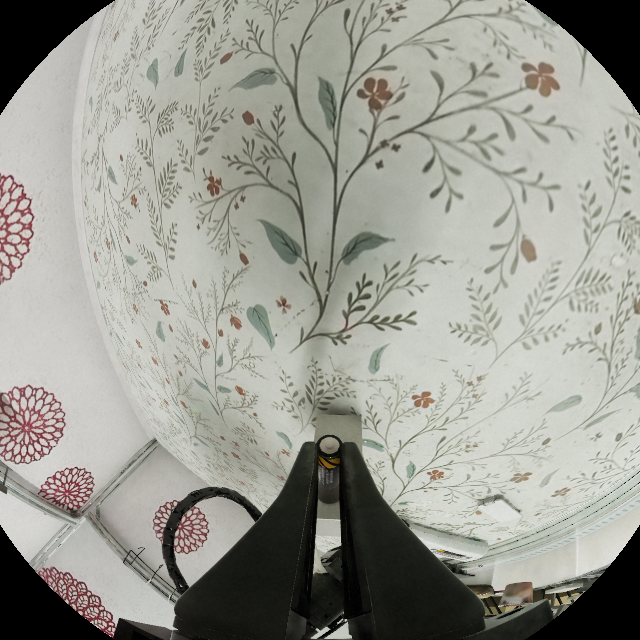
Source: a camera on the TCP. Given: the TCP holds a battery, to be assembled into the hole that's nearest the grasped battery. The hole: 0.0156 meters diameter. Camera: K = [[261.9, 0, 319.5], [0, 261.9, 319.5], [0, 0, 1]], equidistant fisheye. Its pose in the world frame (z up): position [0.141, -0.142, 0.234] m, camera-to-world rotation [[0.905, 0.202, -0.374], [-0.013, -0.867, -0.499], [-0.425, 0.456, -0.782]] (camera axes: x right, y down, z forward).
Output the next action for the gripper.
Tilt the battery's back end 6° farther from the camera, pivoting on its leading end. Then slide it straight in.

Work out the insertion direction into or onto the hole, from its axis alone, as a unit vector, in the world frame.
[0.00, -1.00, 0.00]

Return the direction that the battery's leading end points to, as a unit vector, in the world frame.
[-0.04, -0.99, -0.11]

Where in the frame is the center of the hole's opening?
(329, 491)

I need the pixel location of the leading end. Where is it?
(329, 480)

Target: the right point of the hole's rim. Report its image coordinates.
(343, 492)

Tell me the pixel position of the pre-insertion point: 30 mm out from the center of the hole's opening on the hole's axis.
(330, 468)

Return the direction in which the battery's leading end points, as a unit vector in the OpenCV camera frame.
[0.03, 0.81, 0.59]

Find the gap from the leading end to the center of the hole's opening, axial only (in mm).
15.8 mm

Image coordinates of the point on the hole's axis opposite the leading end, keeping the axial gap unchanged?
(329, 480)

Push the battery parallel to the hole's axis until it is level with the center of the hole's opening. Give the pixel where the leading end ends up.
(328, 491)
